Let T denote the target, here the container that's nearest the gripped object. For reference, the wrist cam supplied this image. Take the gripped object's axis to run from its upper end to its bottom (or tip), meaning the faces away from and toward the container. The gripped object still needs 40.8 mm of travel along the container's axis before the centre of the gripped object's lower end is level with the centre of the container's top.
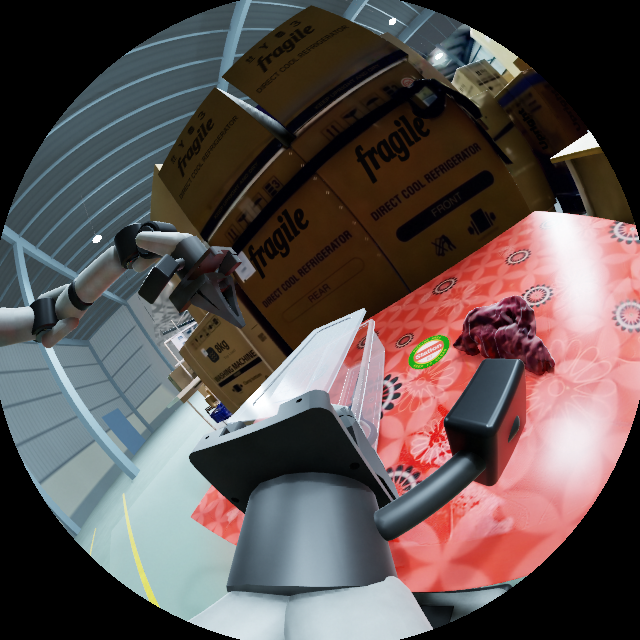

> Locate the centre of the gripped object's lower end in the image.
(315, 355)
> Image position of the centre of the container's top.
(333, 375)
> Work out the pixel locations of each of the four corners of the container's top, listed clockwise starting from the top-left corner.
(327, 345), (372, 317), (348, 446), (268, 461)
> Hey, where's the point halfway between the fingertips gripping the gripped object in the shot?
(313, 404)
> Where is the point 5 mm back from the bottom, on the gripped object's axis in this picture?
(313, 352)
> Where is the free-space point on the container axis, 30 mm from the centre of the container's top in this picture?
(320, 360)
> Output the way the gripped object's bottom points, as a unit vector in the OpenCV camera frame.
[0.47, 0.87, 0.14]
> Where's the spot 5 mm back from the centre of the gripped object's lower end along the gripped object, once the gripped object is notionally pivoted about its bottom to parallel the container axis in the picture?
(313, 352)
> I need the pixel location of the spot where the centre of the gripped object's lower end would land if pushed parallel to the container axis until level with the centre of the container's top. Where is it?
(333, 375)
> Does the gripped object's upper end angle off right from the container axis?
Yes
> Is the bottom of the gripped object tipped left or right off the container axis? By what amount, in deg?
Left, 11 deg
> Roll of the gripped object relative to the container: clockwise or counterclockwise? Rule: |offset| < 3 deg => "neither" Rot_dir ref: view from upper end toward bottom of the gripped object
neither
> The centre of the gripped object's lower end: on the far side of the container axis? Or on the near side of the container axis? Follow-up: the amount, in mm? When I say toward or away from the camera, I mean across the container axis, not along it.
Unclear from this view: somewhere between 4.0 mm to the near side and 13.0 mm to the far side. A closer look or another angle would help.
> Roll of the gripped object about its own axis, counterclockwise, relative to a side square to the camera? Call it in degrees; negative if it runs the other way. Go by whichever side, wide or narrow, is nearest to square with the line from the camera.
-31
